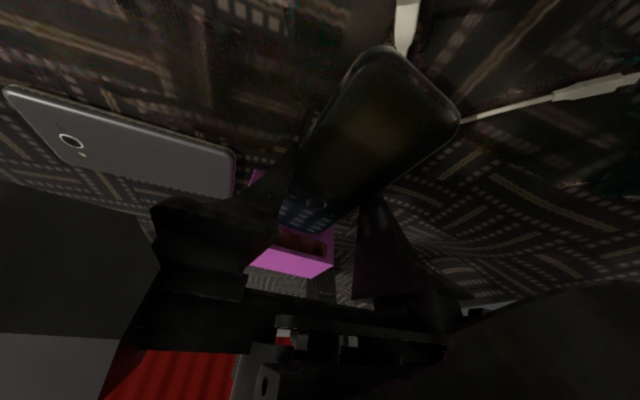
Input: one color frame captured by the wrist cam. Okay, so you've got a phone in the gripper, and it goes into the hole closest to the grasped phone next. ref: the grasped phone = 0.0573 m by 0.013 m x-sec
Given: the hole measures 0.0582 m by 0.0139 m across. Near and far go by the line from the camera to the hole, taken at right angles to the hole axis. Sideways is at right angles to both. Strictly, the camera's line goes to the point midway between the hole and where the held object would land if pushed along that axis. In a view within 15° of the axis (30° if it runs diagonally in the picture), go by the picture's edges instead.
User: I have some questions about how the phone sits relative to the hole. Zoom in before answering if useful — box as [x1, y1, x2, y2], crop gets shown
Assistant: [170, 0, 500, 330]
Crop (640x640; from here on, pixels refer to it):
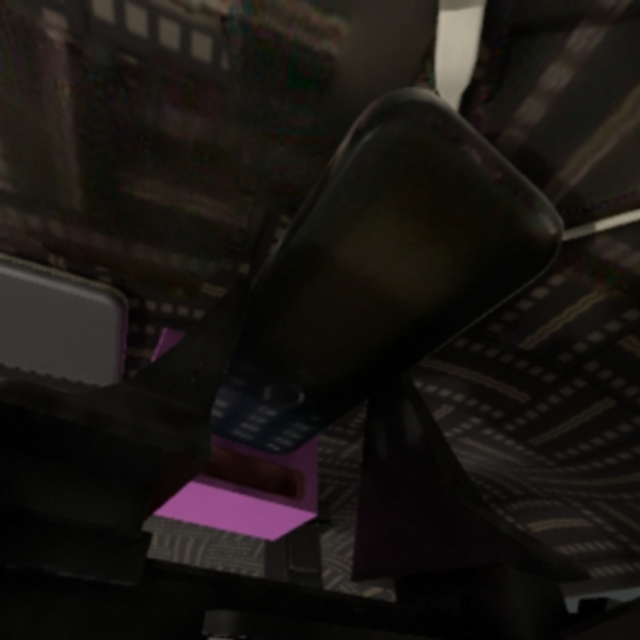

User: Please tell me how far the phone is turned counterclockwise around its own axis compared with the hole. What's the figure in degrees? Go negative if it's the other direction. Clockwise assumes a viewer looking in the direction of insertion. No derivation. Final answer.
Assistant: -0.5

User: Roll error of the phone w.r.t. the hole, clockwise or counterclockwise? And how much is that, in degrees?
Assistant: clockwise, 0.5°

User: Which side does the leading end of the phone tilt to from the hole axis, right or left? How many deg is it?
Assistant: left, 3.8°

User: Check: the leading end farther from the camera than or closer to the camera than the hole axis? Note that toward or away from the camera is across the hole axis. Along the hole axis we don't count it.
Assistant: farther

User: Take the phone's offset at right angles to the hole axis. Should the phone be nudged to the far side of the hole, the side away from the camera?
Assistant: No
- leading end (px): (232, 431)
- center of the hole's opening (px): (241, 469)
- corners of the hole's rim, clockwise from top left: (181, 437), (298, 471), (296, 499), (173, 466)
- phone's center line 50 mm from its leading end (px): (288, 375)
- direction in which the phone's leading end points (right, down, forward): [-0.52, 0.50, 0.69]
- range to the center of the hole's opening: 17.1 cm
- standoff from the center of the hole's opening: 4 mm
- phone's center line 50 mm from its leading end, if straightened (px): (281, 369)
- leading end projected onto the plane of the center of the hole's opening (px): (229, 434)
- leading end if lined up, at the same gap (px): (244, 465)
